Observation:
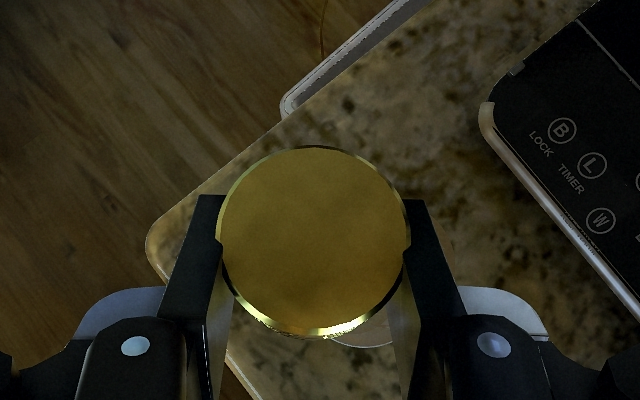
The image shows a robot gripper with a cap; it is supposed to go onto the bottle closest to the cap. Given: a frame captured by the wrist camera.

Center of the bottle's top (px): x=391, y=263
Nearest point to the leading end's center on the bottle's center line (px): x=408, y=255
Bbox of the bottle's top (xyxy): [328, 200, 455, 328]
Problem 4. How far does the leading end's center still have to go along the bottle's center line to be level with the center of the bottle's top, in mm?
Unclear when looking along the axis: probably 14 to 28 mm. A look from the side would settle it.
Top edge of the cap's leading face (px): x=312, y=177
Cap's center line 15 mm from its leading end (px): x=313, y=237
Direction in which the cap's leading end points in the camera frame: [-0.03, 0.31, 0.95]
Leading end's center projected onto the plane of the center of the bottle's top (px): x=312, y=262
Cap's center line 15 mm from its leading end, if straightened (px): x=311, y=248
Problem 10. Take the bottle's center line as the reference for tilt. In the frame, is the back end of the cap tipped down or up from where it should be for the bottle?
up
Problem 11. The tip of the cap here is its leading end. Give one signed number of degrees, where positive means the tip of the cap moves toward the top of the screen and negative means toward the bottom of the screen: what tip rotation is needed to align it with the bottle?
7
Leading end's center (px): x=312, y=255
